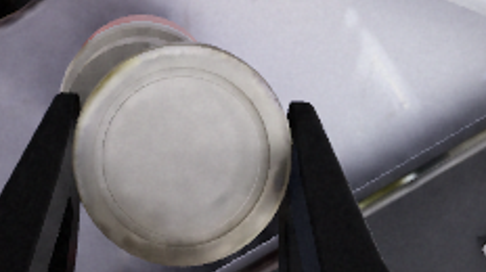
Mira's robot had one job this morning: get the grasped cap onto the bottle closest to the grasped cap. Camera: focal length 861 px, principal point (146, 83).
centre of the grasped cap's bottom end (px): (181, 145)
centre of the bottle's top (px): (139, 119)
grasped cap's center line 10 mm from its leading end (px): (180, 157)
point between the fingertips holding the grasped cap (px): (183, 116)
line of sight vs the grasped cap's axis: 10°
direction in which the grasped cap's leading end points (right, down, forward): [0.06, -0.10, 0.99]

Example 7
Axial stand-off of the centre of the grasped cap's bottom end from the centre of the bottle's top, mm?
Hard to tell from nearly end-on: about 0 to 11 mm. A look from the side would help.
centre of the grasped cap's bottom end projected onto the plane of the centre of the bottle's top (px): (181, 139)
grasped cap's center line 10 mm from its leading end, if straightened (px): (184, 162)

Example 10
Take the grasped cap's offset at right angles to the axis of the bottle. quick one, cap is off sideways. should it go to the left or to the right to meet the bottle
to the left

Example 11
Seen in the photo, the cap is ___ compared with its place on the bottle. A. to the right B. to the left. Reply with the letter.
A

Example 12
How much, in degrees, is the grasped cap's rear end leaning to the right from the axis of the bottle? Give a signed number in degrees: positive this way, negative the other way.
-3

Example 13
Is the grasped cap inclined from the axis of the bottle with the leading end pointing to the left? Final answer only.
no

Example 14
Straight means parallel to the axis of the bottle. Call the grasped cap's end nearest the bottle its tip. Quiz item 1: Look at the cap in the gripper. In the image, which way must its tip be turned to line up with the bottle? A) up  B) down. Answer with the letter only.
A

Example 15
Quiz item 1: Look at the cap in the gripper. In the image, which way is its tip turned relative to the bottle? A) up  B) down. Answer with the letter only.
B

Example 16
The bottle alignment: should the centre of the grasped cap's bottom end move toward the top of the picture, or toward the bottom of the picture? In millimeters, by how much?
up, 3.2 mm
